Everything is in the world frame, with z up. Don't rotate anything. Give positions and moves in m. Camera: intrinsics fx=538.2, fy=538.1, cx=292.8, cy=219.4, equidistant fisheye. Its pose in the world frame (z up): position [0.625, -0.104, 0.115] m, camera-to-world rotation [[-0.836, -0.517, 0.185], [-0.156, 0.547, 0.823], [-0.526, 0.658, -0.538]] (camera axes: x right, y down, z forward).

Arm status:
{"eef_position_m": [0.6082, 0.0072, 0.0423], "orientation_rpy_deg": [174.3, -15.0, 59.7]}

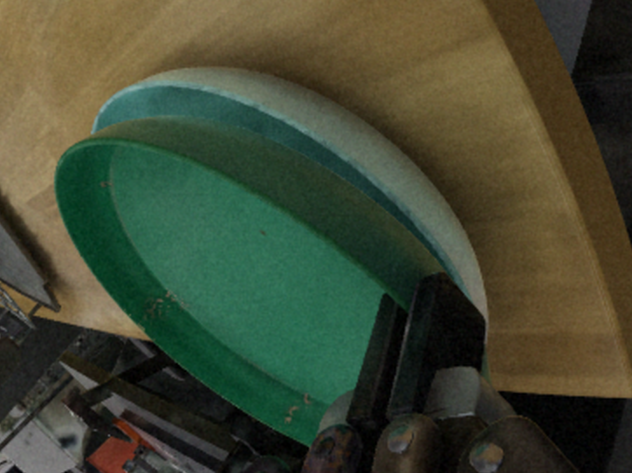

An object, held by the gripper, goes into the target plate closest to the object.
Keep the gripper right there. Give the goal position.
[0.6082, 0.0072, 0.0423]
